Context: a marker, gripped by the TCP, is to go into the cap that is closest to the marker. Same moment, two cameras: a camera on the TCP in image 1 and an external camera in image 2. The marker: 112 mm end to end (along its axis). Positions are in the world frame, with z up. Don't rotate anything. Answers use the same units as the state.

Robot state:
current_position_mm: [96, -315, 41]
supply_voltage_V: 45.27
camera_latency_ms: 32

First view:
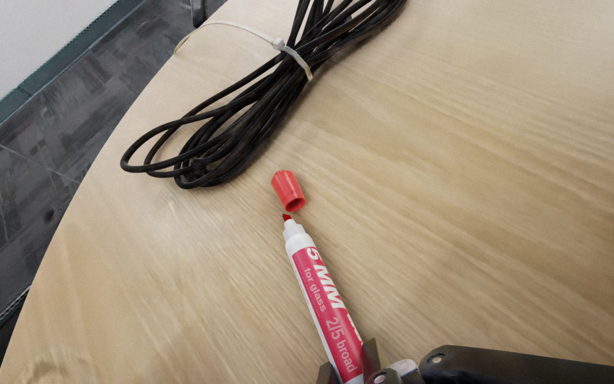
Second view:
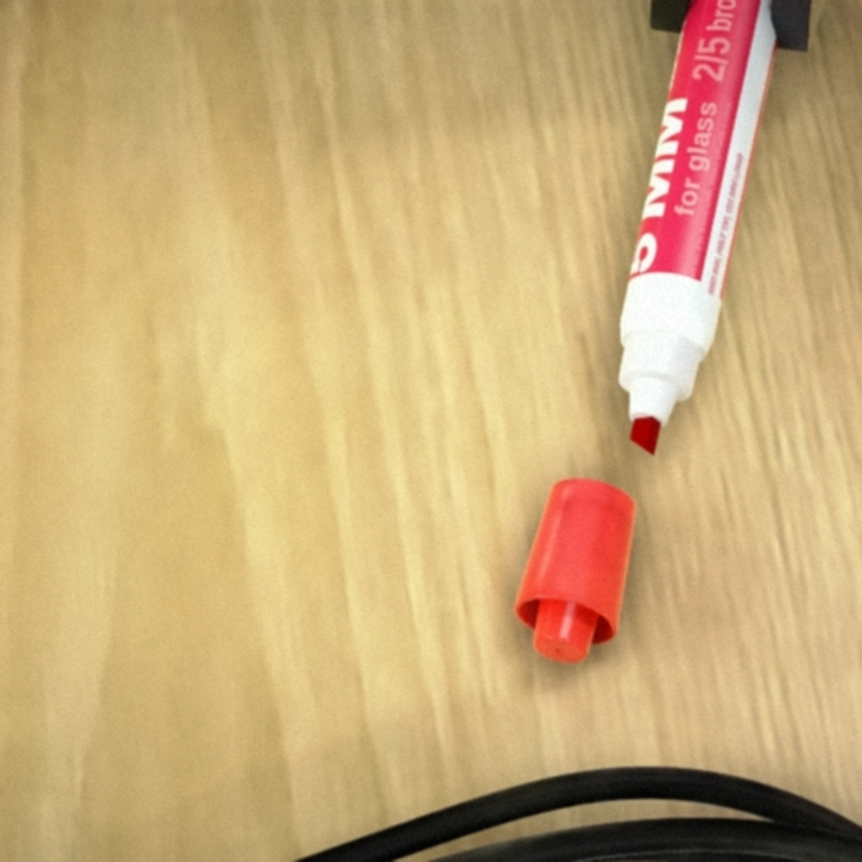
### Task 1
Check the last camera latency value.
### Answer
32 ms
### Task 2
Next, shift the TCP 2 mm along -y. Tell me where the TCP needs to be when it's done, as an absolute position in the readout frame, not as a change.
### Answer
[96, -317, 41]
